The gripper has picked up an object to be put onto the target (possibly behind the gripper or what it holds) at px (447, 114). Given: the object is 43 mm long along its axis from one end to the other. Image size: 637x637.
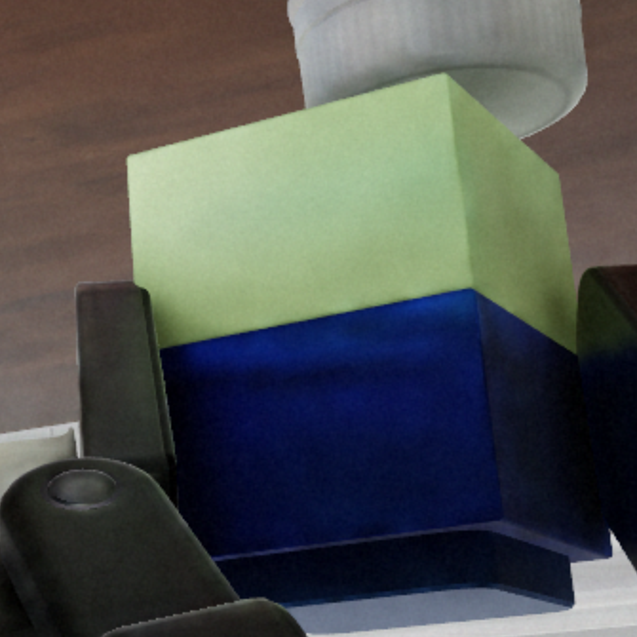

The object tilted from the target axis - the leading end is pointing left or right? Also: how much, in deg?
Right, 1 degree
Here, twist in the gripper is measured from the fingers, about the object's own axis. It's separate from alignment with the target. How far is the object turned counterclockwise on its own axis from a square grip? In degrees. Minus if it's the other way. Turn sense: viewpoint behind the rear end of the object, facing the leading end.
32
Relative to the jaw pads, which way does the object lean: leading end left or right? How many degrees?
0 degrees
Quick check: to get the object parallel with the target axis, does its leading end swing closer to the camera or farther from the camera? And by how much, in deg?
0 degrees
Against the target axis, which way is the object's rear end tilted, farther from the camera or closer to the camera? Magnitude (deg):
0 degrees
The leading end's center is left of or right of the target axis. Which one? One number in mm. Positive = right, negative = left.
-10.1
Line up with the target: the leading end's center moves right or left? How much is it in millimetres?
Right, 10.1 mm
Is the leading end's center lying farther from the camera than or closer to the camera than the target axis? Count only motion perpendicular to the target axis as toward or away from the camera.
Closer
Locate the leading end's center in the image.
(348, 163)
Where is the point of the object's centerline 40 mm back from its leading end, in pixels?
(391, 579)
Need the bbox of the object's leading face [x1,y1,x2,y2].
[124, 70, 559, 237]
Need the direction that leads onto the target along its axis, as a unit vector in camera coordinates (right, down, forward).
[-0.05, -0.95, 0.31]
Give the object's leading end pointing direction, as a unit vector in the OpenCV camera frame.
[-0.04, -0.95, 0.32]
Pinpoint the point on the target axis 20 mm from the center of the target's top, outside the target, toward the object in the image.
(472, 306)
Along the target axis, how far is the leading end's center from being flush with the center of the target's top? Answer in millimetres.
6.0 mm
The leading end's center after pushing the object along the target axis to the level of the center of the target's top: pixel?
(341, 106)
